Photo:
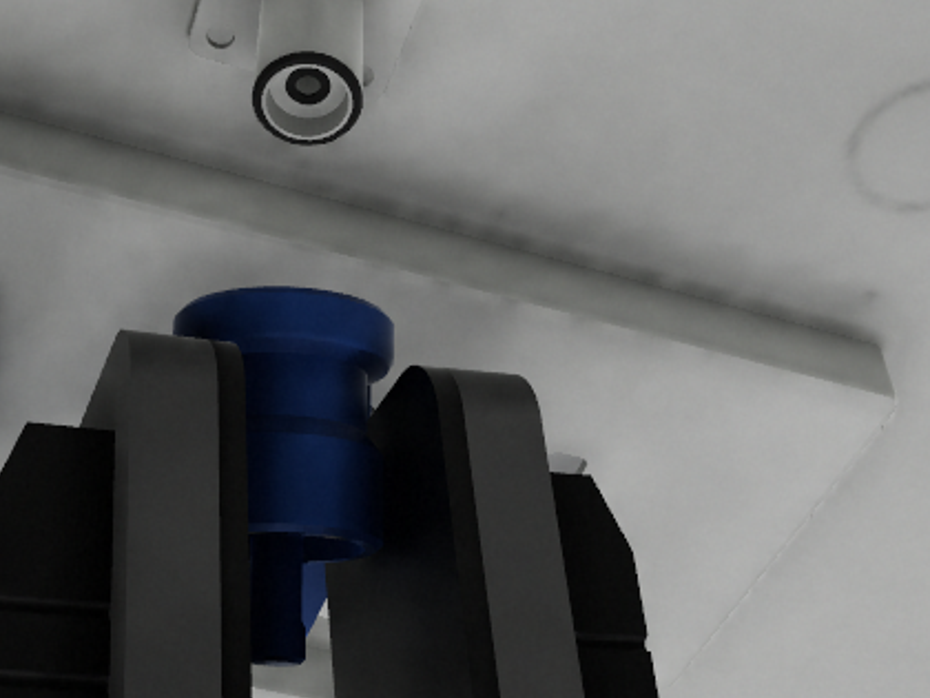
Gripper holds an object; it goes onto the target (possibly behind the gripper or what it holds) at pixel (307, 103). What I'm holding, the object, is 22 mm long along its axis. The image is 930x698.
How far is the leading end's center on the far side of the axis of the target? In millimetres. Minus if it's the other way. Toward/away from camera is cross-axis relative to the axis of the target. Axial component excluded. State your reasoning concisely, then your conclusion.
Leading end at (284, 319), target at (307, 103)
Gap along the axis ≈ 24.2 mm
Pushed straight on, it lands at (296, 104)
Its miss has a component of 2.5 px farther from the camera
Scale that way ≈ 11.03 px/mm
Offset = 2.5 / 11.03 = 0.2 mm
Answer: 0.2
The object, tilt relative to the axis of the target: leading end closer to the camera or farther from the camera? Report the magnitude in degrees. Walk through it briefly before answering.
If it were straight, the object would be seen about 42° from end-on
It's seen about 73° from end-on
Its rear end leans 73 - 42 = 31° farther from the camera, so its leading end points closer to the camera
Answer: closer, 31 deg
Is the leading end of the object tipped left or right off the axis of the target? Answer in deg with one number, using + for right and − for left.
-1
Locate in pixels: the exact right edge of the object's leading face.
(394, 322)
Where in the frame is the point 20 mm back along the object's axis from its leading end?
(275, 629)
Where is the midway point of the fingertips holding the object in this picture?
(291, 520)
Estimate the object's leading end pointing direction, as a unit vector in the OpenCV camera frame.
[0.02, -0.96, 0.27]
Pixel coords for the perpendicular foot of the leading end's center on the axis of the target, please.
(296, 317)
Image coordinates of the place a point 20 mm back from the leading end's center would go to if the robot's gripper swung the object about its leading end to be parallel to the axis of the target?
(270, 558)
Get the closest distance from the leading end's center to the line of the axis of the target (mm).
0.9 mm
